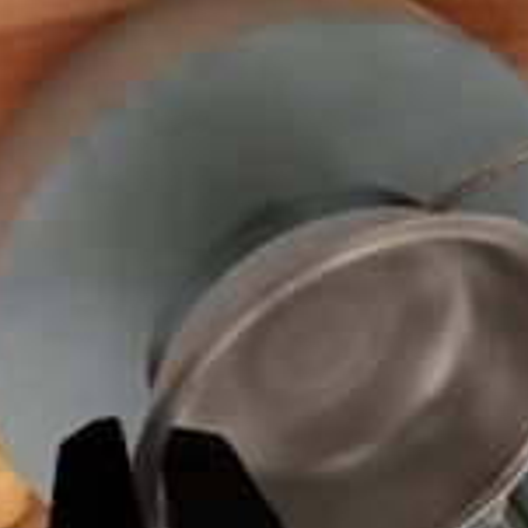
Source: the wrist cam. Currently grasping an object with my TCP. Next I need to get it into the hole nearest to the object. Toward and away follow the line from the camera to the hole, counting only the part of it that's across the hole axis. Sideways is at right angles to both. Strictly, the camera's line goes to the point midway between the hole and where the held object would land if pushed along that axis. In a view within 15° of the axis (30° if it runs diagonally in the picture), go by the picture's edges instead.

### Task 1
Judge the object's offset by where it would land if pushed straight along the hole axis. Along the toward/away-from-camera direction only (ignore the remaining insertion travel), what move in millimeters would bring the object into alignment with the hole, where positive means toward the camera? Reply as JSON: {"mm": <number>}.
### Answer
{"mm": -11.4}
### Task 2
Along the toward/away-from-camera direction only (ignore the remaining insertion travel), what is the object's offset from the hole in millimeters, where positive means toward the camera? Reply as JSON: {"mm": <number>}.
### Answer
{"mm": 11.4}
